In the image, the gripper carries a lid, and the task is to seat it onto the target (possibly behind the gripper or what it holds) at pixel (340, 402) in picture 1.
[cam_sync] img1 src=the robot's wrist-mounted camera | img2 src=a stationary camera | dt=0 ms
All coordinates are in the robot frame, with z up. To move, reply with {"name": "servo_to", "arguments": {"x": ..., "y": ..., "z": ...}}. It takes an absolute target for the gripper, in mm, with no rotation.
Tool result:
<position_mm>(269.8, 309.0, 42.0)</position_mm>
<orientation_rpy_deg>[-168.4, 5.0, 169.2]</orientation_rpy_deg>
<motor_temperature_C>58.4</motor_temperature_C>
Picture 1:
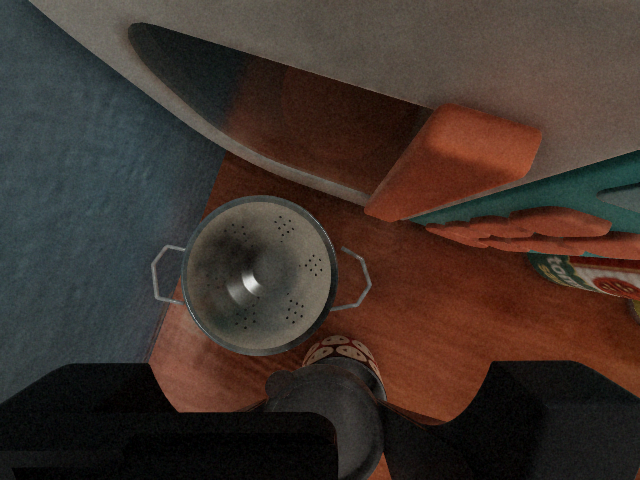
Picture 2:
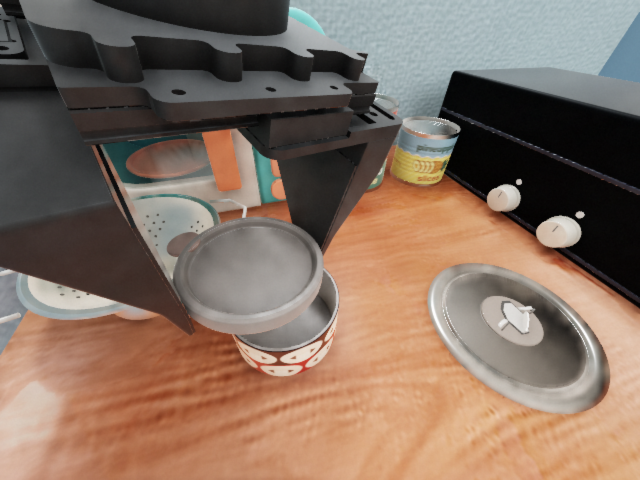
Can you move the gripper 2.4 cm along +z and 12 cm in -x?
{"name": "servo_to", "arguments": {"x": 149.8, "y": 309.0, "z": 66.0}}
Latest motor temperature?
58.4 C
